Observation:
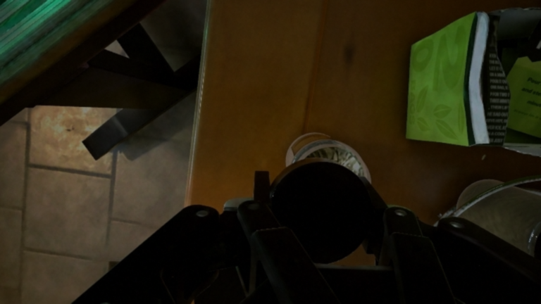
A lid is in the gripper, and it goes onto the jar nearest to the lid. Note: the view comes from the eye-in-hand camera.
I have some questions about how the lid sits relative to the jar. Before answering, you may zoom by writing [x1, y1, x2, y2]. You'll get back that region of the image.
[180, 90, 380, 290]
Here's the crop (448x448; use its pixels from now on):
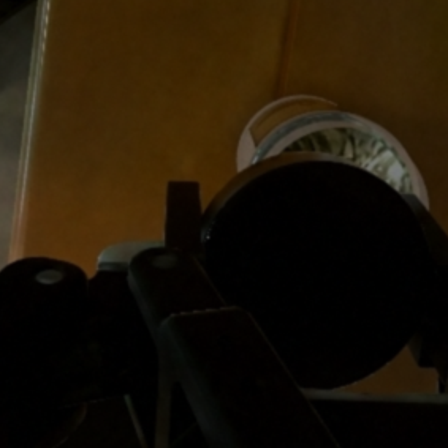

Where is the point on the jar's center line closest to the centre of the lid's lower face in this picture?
(357,236)

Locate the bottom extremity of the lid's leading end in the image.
(300,366)

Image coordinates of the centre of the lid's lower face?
(301,260)

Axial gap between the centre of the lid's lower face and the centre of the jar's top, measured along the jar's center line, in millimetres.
Unclear from nearly end-on: about 27 to 46 mm. A side view would settle it.

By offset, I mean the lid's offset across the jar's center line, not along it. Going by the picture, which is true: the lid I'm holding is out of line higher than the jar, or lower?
lower

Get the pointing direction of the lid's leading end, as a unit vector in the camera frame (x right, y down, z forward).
[-0.07, -0.13, 0.99]

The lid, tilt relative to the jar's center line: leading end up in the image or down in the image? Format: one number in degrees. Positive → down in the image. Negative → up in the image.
-1

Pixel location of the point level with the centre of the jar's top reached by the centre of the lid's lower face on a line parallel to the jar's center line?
(287,223)
